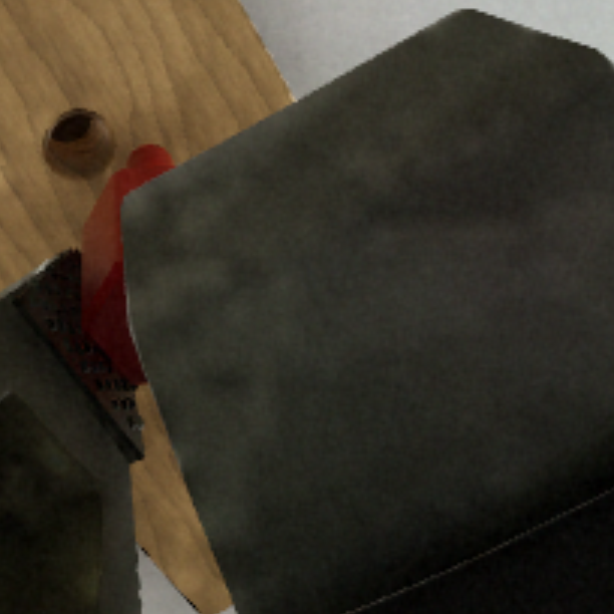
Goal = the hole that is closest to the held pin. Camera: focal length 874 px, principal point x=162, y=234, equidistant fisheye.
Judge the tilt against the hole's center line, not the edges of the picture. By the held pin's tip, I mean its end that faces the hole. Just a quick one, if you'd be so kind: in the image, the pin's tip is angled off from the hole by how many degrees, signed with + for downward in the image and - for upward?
-11°

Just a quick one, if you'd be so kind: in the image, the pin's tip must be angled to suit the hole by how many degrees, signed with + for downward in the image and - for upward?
+11°

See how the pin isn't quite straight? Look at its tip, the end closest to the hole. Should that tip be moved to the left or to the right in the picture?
Left

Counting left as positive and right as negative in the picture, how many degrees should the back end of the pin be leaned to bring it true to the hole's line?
-7°

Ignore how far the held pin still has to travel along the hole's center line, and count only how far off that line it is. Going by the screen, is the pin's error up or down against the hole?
The error is down on the screen.

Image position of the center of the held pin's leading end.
x=147, y=152

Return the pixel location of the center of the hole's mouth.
x=79, y=145

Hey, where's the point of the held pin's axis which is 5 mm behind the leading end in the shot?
x=149, y=167

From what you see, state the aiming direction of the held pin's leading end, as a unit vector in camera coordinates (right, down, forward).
[-0.07, -0.49, 0.87]

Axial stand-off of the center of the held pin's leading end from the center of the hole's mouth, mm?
Unclear from nearly end-on: about 0 to 13 mm. A side view would settle it.

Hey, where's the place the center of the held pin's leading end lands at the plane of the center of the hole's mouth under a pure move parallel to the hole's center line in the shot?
x=145, y=150
